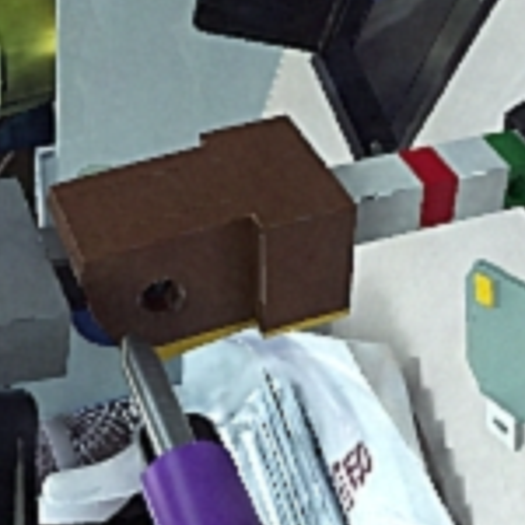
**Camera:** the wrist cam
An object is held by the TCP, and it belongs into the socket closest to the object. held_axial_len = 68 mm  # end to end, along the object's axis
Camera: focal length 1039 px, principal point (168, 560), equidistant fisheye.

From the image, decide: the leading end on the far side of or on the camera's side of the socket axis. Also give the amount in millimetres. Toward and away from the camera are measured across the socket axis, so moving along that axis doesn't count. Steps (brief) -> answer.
Leading end at (130, 339), socket at (161, 299)
Gap along the axis ≈ 4.2 mm
Pushed straight in, it lands at (123, 324)
Its miss has a component of 6.6 px away from the camera
Scale that way ≈ 3.85 px/mm
Offset = 6.6 / 3.85 = 1.7 mm
So: Far side, 1.7 mm
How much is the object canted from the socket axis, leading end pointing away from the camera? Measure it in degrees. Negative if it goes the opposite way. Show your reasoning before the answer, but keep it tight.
If it were straight, the object would be seen about 46° from end-on
It's seen about 51° from end-on
Its rear end leans 51 - 46 = 5° away from the camera, so its leading end points towards the camera
So: -5
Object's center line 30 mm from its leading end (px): (185, 469)
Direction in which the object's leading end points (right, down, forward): [-0.32, -0.83, 0.46]
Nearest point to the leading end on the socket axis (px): (168, 313)
